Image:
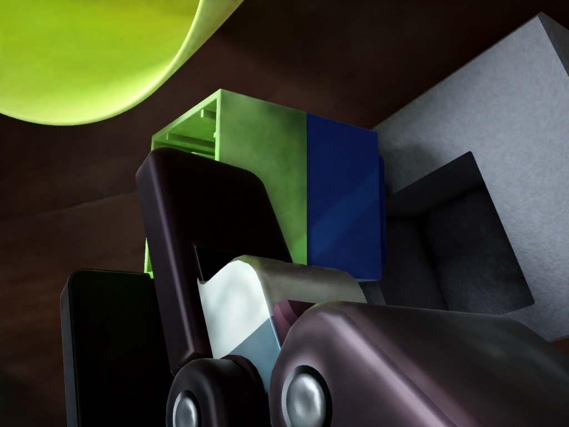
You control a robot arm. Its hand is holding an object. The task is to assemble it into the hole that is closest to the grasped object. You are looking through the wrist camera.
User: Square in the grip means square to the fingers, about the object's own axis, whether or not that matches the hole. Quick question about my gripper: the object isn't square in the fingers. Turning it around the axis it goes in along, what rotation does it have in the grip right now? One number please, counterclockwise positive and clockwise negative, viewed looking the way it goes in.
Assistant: -31°

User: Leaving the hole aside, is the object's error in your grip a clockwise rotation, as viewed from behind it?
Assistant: Yes

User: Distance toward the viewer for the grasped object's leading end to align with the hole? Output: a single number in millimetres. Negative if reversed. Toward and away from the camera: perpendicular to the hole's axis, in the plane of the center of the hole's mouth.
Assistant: +20.1

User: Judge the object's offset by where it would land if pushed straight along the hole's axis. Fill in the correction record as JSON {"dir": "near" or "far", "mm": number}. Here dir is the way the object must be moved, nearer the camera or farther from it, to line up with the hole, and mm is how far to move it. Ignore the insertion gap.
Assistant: {"dir": "near", "mm": 20.1}

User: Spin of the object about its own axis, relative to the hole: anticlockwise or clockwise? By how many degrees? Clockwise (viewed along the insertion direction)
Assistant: Clockwise, 16 degrees

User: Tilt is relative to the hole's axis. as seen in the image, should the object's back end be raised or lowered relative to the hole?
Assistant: it should be lowered.

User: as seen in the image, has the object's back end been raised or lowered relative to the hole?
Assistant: it's been raised.

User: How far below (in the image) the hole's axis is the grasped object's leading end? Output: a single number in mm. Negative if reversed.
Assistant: -7.9

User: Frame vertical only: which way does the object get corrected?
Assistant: Toward the bottom

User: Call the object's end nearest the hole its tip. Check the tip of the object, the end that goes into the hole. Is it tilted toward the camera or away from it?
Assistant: Toward the camera

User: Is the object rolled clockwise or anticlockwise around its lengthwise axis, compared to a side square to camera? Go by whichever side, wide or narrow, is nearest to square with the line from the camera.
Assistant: Anticlockwise
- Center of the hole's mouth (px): (433, 253)
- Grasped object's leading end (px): (346, 217)
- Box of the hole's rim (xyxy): [356, 149, 535, 347]
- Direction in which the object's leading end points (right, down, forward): [0.82, 0.12, 0.56]
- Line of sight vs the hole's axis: 32 degrees
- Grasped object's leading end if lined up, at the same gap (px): (419, 253)
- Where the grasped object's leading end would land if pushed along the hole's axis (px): (361, 218)
